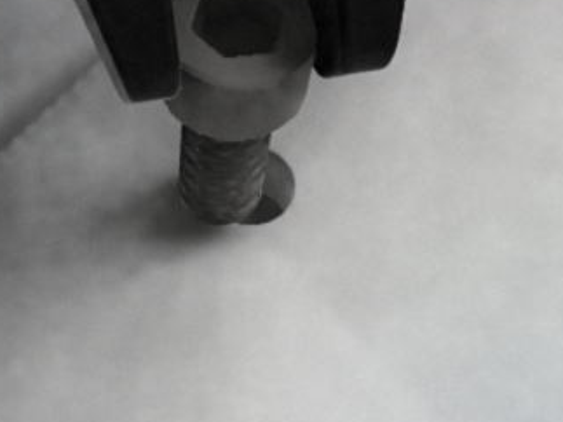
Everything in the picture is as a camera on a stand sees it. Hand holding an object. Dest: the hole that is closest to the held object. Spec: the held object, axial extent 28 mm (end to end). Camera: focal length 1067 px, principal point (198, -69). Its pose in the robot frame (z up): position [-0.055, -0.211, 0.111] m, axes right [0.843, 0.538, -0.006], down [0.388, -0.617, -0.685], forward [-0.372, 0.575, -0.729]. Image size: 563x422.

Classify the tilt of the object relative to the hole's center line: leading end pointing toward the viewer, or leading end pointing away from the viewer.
Away
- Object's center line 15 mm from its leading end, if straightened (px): (221, 102)
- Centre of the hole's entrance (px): (250, 184)
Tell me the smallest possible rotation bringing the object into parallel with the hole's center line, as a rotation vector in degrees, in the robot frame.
[-1, -3, 0]
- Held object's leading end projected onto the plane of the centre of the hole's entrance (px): (219, 205)
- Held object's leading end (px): (219, 189)
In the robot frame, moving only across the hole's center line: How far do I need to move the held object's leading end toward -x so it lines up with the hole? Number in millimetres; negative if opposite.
-1
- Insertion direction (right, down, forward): [0.01, 0.68, 0.73]
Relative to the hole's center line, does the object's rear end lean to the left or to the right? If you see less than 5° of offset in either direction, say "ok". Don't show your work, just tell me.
ok
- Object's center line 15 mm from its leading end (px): (228, 109)
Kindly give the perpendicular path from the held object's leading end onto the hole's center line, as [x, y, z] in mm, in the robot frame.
[1.4, 3.7, 0.0]
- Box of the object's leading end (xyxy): [178, 152, 260, 228]
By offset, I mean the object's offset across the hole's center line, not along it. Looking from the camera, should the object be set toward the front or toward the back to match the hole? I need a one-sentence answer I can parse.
It should be set toward the back.
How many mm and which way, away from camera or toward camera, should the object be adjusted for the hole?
3 mm away from the camera.
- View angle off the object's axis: 27°
